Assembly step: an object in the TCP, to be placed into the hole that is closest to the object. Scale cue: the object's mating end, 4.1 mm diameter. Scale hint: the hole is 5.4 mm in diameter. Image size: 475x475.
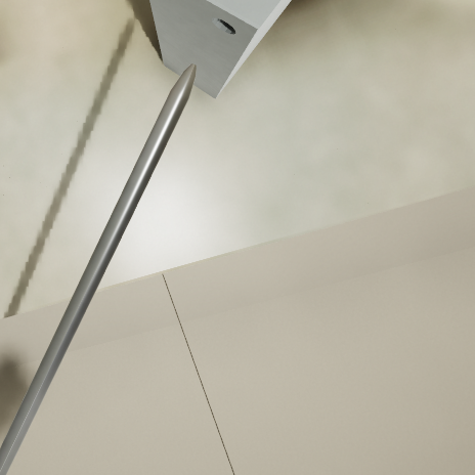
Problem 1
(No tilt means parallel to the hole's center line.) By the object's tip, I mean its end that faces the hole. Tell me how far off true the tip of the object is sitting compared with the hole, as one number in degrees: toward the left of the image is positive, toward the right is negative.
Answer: 11.3°
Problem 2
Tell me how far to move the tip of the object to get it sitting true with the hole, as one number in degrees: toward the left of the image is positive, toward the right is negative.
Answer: -11.3°
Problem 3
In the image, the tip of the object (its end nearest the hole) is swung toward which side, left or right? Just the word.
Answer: left
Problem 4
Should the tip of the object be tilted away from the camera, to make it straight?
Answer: Yes
